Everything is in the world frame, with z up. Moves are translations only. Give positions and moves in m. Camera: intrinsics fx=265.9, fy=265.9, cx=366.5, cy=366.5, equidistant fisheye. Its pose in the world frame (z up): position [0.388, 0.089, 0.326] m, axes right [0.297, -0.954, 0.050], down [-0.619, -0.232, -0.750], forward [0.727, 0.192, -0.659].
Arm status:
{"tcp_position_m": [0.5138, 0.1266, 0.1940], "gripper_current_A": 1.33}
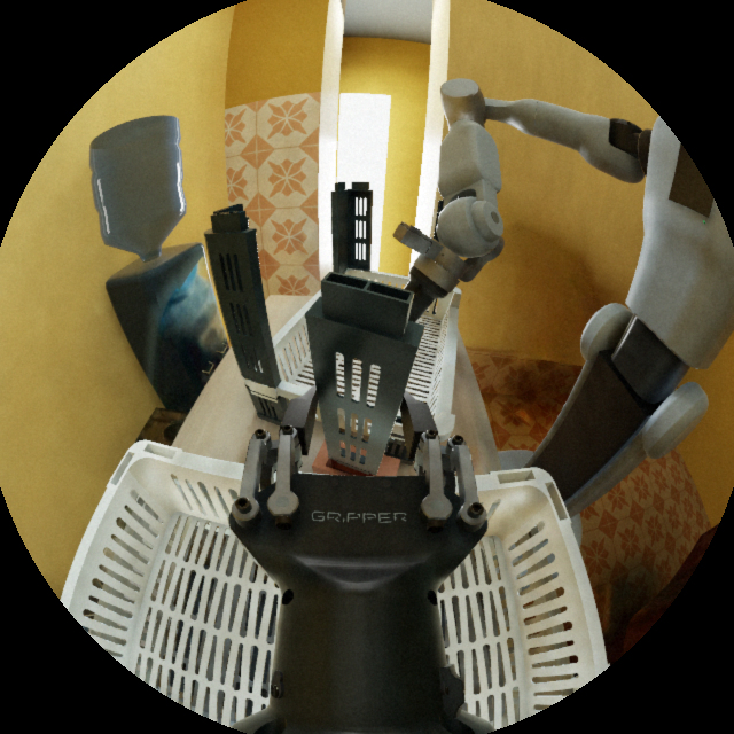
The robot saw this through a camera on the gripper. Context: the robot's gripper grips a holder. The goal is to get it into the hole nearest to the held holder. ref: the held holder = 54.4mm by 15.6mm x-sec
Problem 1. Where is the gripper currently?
[0.5138, 0.1266, 0.1940]
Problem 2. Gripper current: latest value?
1.33 A
